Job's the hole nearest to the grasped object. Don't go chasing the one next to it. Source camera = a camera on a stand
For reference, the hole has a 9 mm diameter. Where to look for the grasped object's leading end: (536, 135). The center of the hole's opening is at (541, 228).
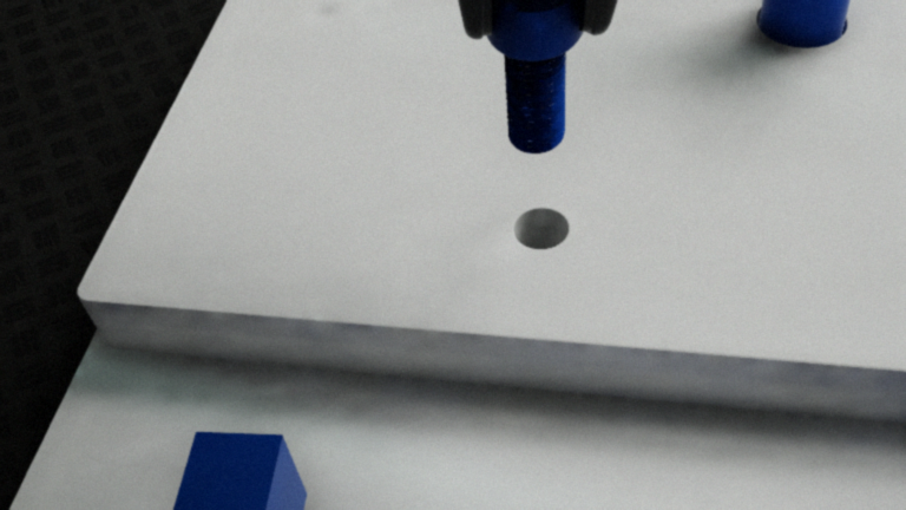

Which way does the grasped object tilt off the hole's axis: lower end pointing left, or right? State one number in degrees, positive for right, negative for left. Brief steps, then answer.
Lower end at (536, 135)
20 mm back along its center line: (534, 27)
If it were straight, that would be at (532, 17)
The difference has a component of 1.3 px right
At about 7.98 px/mm, that's 1.3 / 7.98 = 0.2 mm
Its upper end leans asin(0.2 / 20) = 1° that way, so its lower end points left
Answer: -1
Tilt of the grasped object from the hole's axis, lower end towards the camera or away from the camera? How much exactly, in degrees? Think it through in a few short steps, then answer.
If it were straight, the grasped object would be seen about 47° from end-on
It's seen about 42° from end-on
Its upper end leans 47 - 42 = 5° towards the camera, so its lower end points away from the camera
Answer: away, 5°
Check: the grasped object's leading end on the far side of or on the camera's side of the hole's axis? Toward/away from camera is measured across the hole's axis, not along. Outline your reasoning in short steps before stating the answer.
Lower end at (536, 135), hole at (541, 228)
Gap along the axis ≈ 27.0 mm
Pushed straight in, it lands at (540, 258)
Its miss has a component of 30.7 px towards the camera
Scale that way ≈ 4.59 px/mm
Offset = 30.7 / 4.59 = 6.7 mm
Answer: camera's side
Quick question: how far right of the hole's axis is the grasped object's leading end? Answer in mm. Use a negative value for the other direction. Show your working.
Lower end at (536, 135), hole at (541, 228)
Gap along the axis ≈ 27.0 mm
Pushed straight in, it lands at (540, 258)
Its miss has a component of 1.3 px left
Scale that way ≈ 6.13 px/mm
Offset = 1.3 / 6.13 = 0.2 mm
Answer: -0.2
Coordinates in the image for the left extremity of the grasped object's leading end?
(508, 136)
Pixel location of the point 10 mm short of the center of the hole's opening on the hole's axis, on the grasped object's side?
(539, 185)
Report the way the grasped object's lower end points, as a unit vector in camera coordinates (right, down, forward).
[0.08, 0.58, 0.81]
